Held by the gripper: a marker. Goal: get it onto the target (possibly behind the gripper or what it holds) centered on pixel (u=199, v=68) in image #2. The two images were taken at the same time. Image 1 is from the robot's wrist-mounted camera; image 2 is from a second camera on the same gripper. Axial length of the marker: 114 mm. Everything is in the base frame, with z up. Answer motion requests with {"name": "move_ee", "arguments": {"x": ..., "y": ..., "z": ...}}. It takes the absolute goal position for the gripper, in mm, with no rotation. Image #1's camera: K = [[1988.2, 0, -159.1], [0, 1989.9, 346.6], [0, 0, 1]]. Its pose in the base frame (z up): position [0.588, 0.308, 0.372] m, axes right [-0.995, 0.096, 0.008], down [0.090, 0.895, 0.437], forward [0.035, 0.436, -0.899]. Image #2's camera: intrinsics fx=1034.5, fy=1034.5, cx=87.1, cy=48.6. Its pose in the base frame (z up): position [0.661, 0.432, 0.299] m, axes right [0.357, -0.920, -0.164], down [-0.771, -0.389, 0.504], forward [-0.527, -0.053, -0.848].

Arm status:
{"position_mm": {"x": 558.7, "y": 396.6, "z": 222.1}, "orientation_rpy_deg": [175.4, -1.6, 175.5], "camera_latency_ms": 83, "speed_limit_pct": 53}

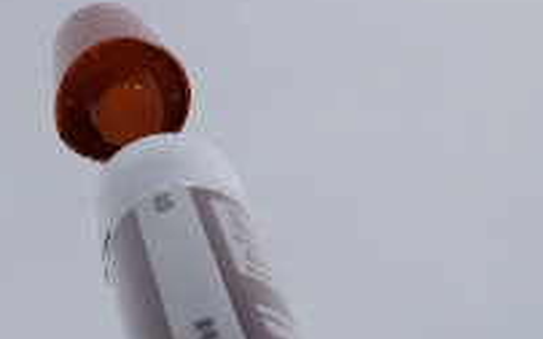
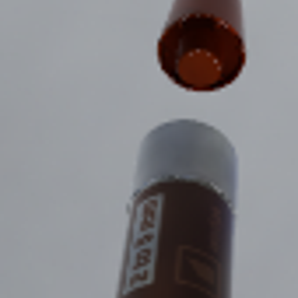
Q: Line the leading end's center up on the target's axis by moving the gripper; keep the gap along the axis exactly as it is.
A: {"name": "move_ee", "arguments": {"x": 558.6, "y": 396.6, "z": 222.1}}
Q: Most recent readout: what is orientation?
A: [175.4, -1.6, 175.5]
